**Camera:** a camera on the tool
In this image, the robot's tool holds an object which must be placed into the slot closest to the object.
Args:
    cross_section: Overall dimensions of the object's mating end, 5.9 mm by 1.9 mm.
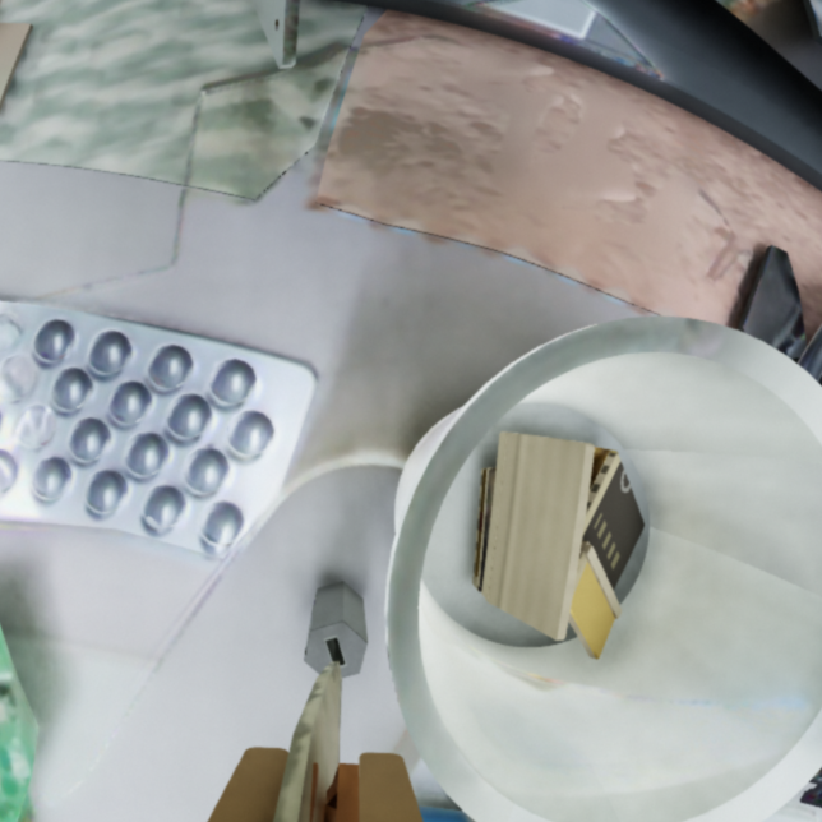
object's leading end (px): [335, 663]
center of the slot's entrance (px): [335, 652]
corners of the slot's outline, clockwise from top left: [325, 640], [336, 637], [345, 664], [334, 667]
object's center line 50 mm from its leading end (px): [326, 736]
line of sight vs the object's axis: 11.7°
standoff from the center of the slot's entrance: 8 mm
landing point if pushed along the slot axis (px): [335, 651]
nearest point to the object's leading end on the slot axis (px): [335, 664]
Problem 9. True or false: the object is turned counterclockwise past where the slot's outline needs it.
False
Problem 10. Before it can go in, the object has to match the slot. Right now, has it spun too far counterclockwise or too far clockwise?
clockwise
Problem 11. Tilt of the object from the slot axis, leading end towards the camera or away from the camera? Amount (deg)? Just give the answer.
away, 9.3°
